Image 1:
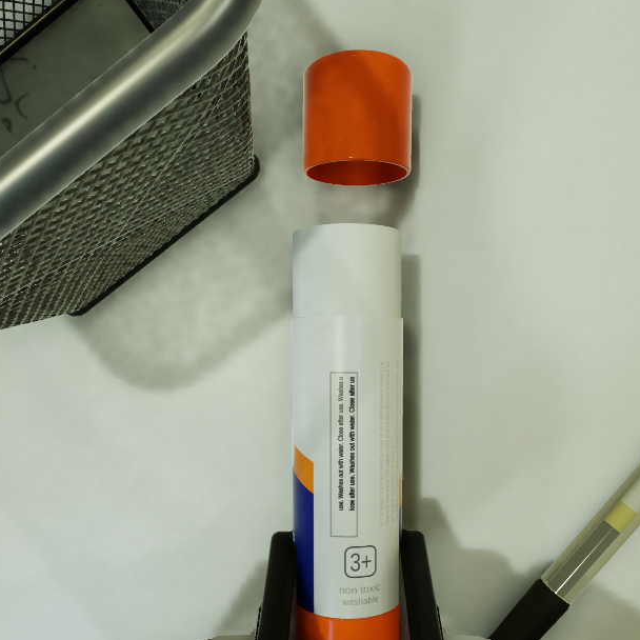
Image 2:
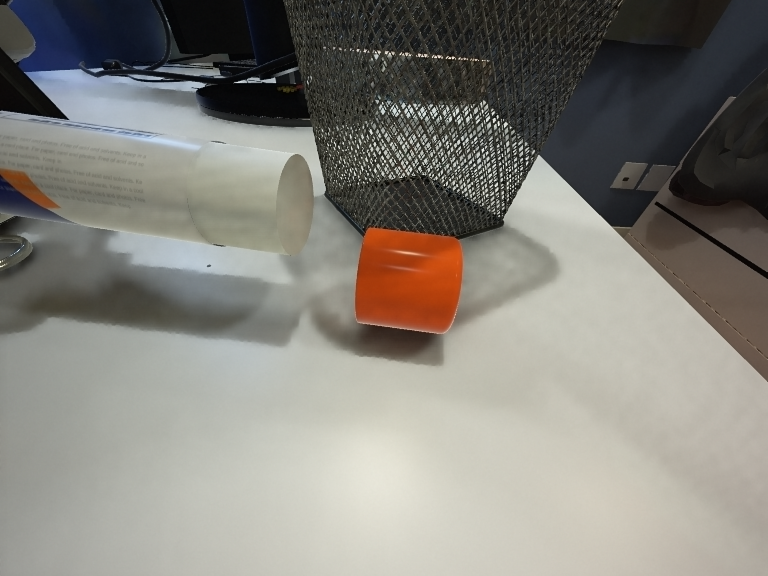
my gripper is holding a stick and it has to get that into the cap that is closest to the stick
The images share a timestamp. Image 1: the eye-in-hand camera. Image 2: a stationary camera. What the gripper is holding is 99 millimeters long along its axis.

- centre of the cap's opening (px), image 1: (356, 173)
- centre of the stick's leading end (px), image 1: (346, 234)
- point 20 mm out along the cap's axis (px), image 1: (355, 253)
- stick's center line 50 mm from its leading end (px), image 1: (346, 451)
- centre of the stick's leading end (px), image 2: (298, 207)
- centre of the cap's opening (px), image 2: (364, 275)
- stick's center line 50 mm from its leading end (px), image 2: (110, 180)
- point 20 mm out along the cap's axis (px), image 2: (297, 267)
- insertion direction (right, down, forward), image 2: [0.99, 0.13, -0.06]
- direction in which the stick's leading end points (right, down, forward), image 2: [0.99, 0.15, -0.03]
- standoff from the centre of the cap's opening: 18 mm
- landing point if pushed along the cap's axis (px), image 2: (366, 215)
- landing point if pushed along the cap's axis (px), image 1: (347, 154)
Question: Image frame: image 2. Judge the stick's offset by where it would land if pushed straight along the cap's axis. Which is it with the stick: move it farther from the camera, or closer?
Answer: Move it farther from the camera, 8 mm.
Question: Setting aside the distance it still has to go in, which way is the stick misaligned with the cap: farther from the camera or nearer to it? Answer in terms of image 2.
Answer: Nearer
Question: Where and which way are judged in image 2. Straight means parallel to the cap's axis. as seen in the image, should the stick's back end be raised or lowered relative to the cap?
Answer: it should be lowered.
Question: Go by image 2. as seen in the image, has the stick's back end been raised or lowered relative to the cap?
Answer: it's been raised.
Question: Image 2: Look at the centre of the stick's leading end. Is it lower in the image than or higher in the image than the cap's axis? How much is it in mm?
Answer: higher, 16 mm
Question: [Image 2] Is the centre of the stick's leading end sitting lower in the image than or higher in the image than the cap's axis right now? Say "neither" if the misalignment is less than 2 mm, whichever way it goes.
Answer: higher
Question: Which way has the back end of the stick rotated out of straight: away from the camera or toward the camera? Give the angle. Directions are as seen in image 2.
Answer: Toward the camera, 2°
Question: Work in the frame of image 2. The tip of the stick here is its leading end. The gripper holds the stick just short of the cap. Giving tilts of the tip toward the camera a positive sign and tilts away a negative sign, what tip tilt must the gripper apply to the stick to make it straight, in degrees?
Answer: +2°
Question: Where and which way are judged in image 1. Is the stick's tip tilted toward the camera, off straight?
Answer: No.
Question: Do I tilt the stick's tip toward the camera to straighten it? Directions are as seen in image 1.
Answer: Yes.
